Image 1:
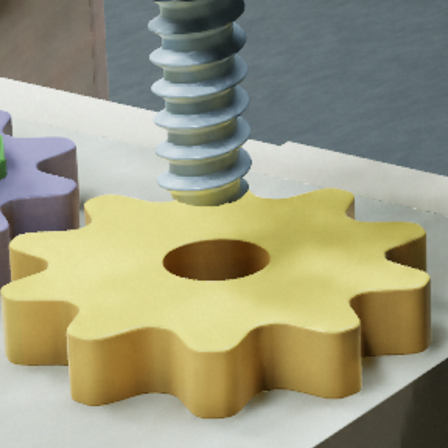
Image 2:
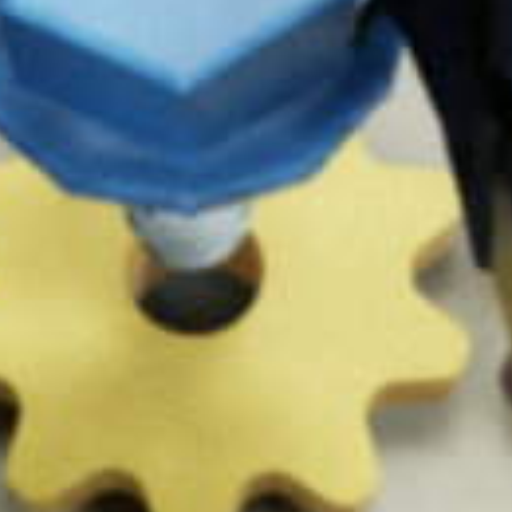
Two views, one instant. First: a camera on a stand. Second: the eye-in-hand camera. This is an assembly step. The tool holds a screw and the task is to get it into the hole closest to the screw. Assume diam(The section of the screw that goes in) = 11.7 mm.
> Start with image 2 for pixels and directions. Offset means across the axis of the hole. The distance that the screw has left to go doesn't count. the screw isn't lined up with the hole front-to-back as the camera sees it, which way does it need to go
forward, toward the camera
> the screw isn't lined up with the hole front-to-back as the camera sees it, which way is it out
back, away from the camera
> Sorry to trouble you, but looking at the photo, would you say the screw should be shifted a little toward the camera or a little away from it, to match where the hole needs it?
toward
